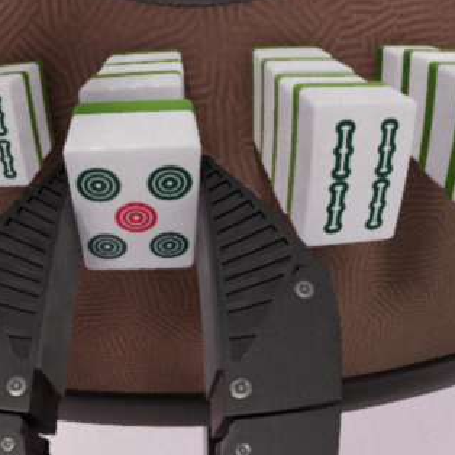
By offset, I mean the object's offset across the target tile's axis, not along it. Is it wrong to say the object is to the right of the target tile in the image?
No

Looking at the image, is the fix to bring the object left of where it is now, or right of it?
The fix is to bring it left.

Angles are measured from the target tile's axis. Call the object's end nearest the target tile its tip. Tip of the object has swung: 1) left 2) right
1

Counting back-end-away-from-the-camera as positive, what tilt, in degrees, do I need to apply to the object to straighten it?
-12 degrees

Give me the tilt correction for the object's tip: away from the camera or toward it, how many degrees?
Away from the camera, 12°

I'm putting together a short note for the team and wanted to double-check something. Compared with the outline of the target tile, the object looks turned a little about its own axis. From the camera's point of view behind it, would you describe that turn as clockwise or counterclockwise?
Clockwise

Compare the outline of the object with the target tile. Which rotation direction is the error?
Clockwise
